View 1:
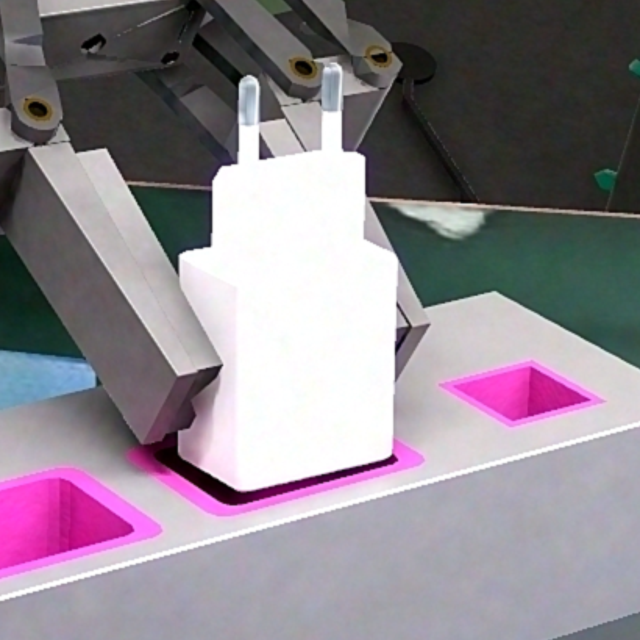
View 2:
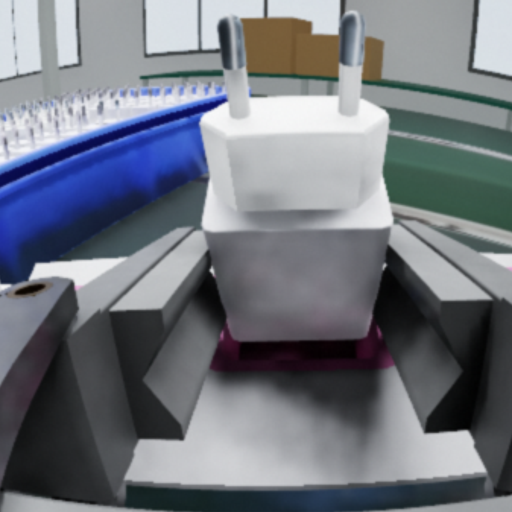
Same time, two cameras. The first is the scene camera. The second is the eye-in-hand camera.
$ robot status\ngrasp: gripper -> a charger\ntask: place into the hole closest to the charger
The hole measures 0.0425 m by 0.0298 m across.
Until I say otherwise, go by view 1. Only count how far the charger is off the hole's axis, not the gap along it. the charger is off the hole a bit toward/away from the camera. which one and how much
toward, 2.1 mm
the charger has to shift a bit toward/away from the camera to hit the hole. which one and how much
away, 2.1 mm
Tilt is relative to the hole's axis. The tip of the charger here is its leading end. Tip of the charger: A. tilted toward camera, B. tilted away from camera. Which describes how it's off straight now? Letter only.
A
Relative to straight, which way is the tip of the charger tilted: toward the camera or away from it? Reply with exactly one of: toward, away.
toward
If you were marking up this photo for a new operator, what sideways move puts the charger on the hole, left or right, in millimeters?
Left, 1.8 mm
